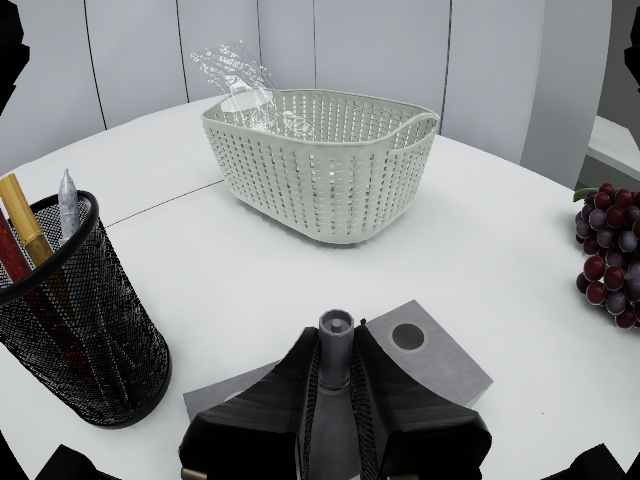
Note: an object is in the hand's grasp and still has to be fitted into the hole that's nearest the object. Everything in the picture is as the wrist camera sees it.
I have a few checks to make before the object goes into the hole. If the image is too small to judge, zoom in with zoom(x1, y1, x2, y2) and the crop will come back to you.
zoom(270, 290, 400, 420)
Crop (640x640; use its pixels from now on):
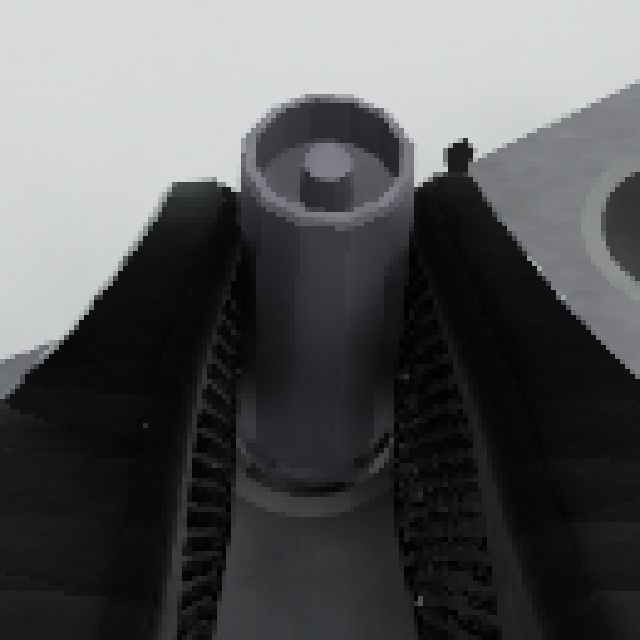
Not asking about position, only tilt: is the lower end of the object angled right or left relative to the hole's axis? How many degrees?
0.8° left
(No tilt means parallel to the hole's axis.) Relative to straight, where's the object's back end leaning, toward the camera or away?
It's leaning away from the camera.
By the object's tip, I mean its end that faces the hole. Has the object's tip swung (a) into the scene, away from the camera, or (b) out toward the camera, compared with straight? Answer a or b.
b
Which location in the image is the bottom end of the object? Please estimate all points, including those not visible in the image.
(314, 413)
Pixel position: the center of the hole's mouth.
(309, 416)
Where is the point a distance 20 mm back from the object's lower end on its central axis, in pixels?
(321, 286)
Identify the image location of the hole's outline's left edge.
(218, 414)
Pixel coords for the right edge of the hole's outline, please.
(400, 418)
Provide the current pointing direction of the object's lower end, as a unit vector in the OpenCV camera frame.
[0.01, 0.82, 0.57]
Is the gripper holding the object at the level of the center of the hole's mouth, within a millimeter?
No
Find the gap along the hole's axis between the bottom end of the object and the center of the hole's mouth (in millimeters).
5
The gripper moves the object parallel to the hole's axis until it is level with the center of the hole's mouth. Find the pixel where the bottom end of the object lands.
(313, 439)
